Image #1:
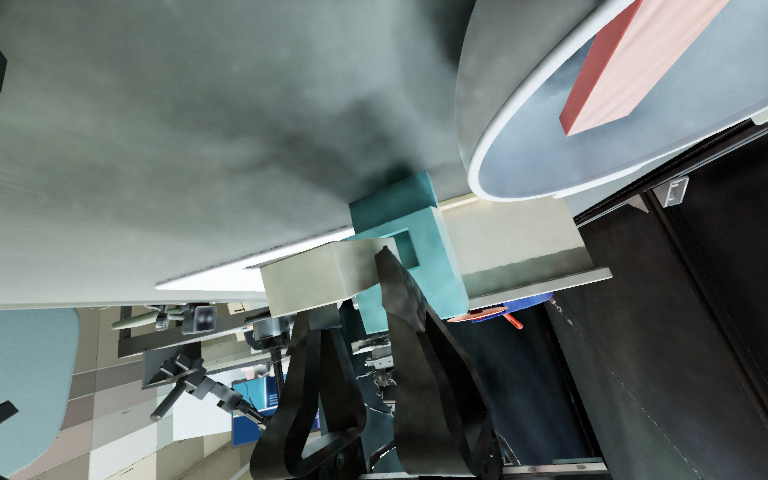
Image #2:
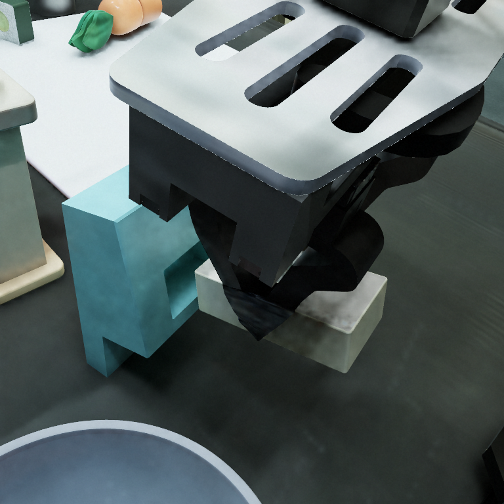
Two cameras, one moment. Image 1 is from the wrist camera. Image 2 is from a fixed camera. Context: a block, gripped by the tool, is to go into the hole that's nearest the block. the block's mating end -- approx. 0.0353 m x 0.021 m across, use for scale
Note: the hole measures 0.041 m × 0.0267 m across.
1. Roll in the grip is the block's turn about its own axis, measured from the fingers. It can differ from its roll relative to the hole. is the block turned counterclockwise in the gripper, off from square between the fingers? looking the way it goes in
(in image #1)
no

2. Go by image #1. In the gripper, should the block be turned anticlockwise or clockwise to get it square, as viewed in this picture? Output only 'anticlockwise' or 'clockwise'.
anticlockwise

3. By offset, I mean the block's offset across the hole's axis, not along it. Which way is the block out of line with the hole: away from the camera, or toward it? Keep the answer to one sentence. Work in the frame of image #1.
It is out of line away from the camera.

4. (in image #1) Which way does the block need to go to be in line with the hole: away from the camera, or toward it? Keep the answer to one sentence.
It needs to go toward the camera.
